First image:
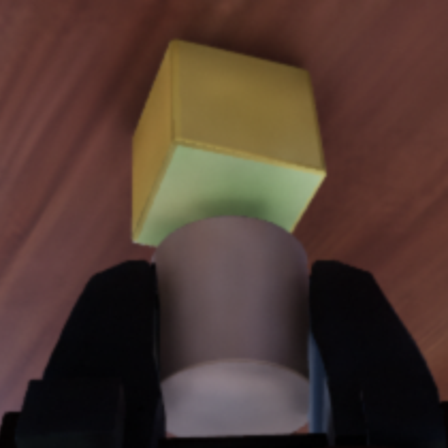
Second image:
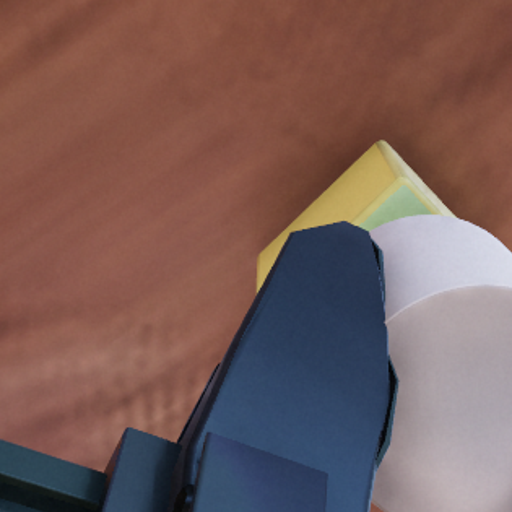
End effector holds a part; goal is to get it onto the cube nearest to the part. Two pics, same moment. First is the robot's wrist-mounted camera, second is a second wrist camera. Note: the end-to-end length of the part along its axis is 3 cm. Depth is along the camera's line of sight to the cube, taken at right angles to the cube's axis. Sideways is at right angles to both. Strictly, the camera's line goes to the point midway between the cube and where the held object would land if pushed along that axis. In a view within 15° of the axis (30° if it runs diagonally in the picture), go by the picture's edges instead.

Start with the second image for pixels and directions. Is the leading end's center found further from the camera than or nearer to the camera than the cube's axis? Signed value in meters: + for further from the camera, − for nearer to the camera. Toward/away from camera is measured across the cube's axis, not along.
-0.0024

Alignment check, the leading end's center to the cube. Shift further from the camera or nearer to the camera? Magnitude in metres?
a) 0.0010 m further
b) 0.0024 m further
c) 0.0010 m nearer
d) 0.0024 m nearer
b

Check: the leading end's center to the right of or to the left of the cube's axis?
Right

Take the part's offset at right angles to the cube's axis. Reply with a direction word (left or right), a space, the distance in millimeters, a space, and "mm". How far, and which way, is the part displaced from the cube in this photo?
right 2.9 mm

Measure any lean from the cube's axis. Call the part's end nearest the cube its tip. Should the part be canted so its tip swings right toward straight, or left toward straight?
Right

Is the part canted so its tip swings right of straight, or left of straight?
Left
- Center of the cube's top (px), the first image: [226, 209]
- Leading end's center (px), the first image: [229, 265]
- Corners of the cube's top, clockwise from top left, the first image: [173, 139], [330, 172], [272, 269], [129, 244]
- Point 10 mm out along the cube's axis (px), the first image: [229, 249]
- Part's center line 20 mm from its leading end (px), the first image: [231, 356]
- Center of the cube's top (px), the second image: [399, 319]
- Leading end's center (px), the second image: [423, 322]
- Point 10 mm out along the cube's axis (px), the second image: [408, 343]
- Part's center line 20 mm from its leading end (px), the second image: [455, 379]
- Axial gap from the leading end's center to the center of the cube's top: 0.0107 m
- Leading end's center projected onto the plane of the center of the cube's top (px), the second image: [412, 297]
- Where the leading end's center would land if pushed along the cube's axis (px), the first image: [226, 222]
